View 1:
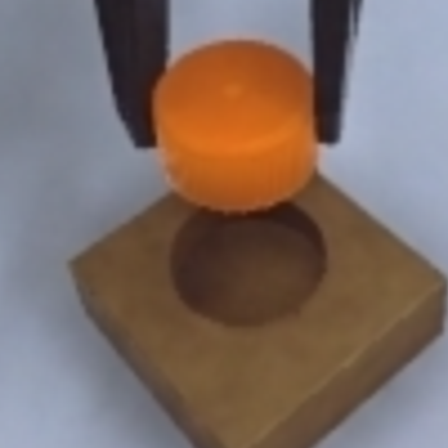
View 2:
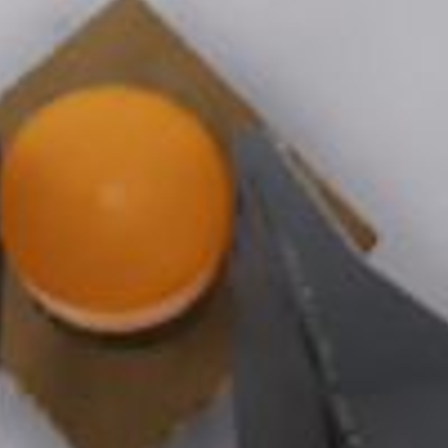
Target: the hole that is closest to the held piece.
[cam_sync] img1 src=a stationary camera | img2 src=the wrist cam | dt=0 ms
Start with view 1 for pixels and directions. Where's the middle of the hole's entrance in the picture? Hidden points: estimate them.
[247, 255]
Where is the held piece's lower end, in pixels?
[239, 149]
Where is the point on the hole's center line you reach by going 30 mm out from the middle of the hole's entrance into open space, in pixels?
[225, 114]
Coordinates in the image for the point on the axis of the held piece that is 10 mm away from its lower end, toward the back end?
[233, 95]
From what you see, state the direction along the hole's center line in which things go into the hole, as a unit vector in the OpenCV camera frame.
[0.12, 0.73, 0.67]
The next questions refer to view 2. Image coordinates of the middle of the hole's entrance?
[125, 244]
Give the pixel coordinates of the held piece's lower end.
[114, 221]
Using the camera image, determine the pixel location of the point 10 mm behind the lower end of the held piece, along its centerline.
[111, 197]
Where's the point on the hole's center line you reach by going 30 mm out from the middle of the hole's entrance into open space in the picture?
[123, 174]
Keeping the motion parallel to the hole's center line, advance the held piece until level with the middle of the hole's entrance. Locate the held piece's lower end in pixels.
[117, 265]
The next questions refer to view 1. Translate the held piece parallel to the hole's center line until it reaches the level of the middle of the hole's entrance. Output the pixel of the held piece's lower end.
[253, 243]
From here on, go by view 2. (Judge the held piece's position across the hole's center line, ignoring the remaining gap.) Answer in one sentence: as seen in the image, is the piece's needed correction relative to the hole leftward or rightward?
Its needed correction is rightward.
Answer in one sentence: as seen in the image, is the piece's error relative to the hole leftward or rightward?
Its error is leftward.
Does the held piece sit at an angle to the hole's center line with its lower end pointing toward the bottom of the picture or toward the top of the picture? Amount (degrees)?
up, 1°
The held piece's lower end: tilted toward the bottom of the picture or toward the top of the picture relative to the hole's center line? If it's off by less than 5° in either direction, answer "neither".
neither
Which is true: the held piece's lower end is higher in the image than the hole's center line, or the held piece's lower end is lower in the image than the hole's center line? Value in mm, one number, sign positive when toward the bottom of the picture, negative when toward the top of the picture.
+2.2
